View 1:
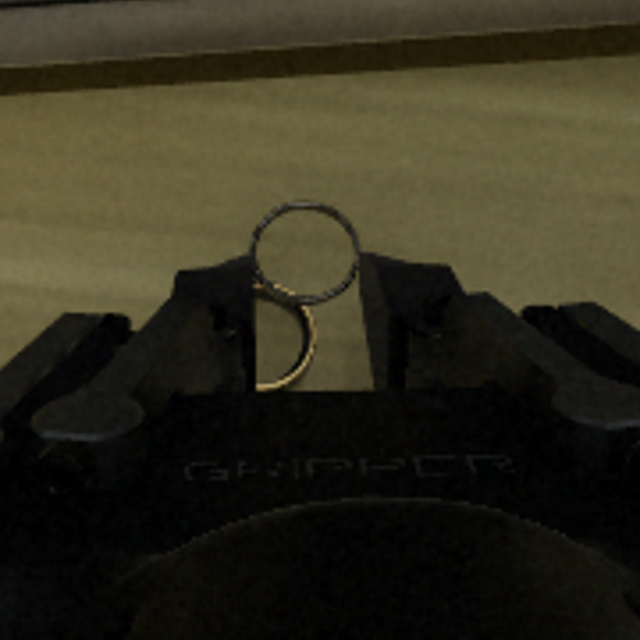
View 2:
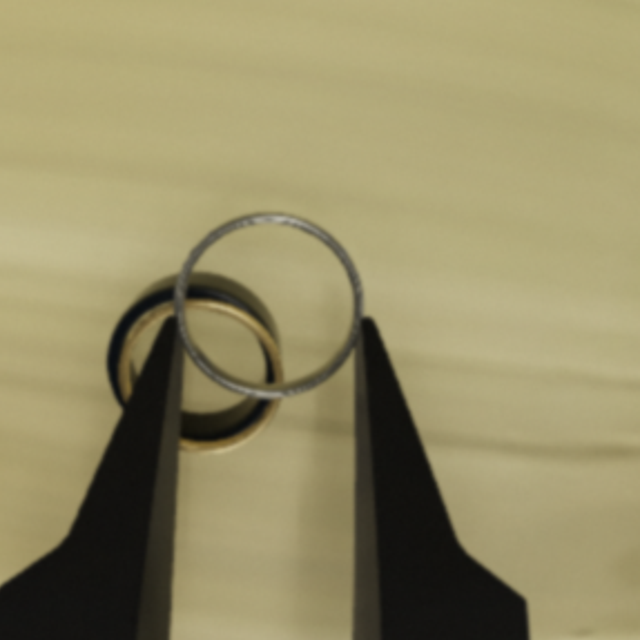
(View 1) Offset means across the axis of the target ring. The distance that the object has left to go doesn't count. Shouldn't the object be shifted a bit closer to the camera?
Yes
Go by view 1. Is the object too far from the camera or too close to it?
Too far from the camera, by 13 mm.
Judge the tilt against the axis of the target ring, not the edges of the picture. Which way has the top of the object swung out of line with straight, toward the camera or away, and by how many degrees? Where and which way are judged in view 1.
Away from the camera, 3°
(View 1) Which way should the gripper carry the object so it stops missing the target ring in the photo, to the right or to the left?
It should carry it to the left.
